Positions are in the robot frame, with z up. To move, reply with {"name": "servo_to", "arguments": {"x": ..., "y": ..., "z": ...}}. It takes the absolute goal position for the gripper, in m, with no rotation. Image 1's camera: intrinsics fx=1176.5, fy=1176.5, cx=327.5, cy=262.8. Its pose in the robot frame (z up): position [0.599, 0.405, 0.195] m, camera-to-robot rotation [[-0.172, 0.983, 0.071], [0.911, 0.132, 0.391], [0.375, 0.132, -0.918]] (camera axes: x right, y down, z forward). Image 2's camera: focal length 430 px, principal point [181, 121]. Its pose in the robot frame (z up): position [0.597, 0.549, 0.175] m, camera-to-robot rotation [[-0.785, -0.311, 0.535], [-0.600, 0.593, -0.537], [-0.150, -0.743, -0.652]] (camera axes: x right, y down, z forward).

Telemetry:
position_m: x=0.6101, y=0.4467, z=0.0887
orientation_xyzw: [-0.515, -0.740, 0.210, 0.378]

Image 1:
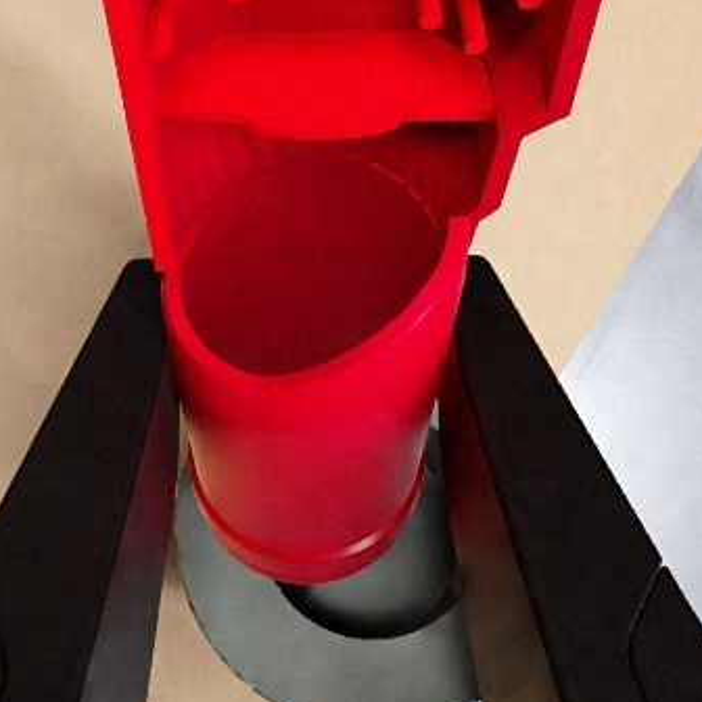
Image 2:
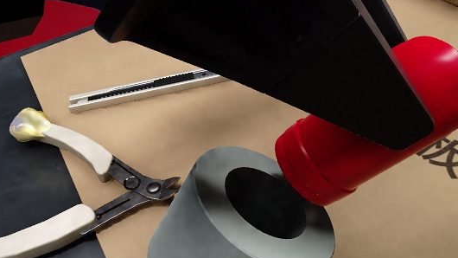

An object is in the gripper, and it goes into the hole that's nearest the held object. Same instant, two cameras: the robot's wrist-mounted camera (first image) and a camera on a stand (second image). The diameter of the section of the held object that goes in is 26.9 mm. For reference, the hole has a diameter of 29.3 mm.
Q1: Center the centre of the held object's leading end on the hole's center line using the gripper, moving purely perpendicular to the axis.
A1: {"name": "servo_to", "arguments": {"x": 0.6122, "y": 0.4544, "z": 0.0933}}
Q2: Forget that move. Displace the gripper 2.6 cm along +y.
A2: {"name": "servo_to", "arguments": {"x": 0.6101, "y": 0.4727, "z": 0.0887}}
